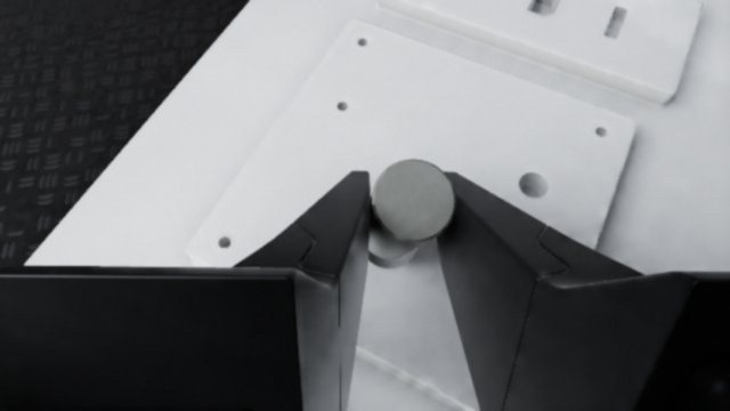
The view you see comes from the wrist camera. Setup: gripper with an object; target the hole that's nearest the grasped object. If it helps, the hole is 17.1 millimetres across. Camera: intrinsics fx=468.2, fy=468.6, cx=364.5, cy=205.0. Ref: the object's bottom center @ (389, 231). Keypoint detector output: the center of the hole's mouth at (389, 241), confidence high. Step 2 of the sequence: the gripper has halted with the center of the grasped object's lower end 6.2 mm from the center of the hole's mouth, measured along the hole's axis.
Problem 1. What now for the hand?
Tilt the object's tail end 5 degrees left and 15 degrees away from the camera, pivoting on its bottom. Move the object 1 mm towards the camera. Then push it straight in.
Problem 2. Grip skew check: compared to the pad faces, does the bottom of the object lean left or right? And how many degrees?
2 degrees left
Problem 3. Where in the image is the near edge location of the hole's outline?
(388, 268)
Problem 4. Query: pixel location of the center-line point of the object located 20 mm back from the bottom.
(396, 221)
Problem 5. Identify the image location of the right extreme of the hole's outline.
(418, 242)
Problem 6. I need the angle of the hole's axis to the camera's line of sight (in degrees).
21
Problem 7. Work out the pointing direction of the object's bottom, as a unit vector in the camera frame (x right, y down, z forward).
[-0.05, 0.18, 0.98]
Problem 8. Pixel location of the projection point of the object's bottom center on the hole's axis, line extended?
(389, 233)
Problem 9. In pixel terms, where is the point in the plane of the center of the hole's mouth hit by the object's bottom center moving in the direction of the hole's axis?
(388, 239)
